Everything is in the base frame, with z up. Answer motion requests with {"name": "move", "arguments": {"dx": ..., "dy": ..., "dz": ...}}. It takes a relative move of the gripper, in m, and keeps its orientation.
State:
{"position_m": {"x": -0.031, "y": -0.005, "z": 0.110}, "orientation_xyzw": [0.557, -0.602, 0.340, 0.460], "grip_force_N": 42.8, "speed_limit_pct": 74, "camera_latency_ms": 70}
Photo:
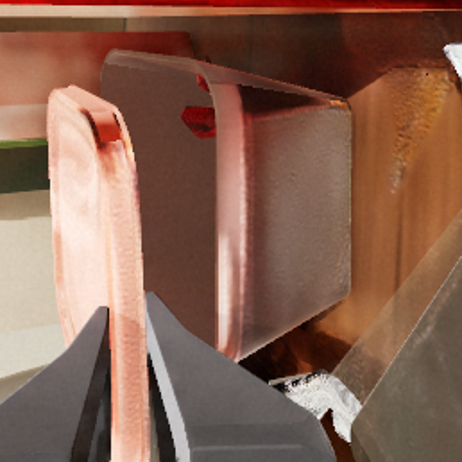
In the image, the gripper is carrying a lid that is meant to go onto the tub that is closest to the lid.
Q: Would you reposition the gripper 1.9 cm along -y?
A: {"name": "move", "arguments": {"dx": 0.000, "dy": -0.019, "dz": 0.000}}
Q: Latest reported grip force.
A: 42.8 N
